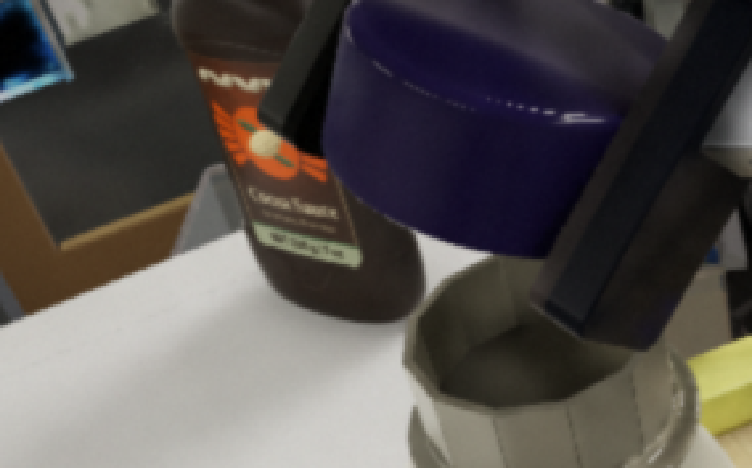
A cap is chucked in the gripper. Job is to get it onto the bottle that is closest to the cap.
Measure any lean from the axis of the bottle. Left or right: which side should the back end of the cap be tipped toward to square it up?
Left

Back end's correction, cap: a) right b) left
b

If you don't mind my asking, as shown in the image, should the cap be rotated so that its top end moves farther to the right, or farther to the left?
Its top end should move 24° farther to the left.
